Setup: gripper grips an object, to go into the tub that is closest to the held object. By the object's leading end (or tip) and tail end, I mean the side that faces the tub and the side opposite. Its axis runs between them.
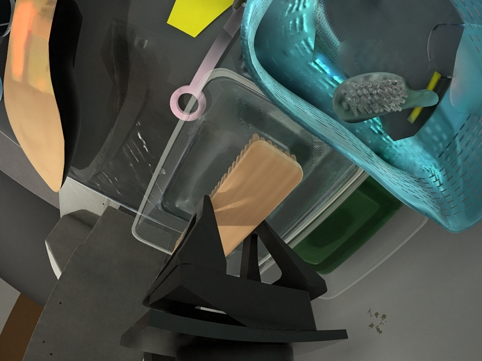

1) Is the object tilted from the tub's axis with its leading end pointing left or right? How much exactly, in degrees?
1 degree right
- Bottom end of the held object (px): (225, 206)
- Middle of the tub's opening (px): (231, 207)
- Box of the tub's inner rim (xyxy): [131, 60, 366, 280]
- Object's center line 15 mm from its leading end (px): (223, 219)
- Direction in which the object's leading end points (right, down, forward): [0.05, -0.55, 0.83]
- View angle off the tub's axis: 42 degrees
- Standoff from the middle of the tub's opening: 2.6 mm
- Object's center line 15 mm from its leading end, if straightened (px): (224, 219)
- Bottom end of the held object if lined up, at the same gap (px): (230, 210)
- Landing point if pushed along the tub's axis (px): (226, 204)
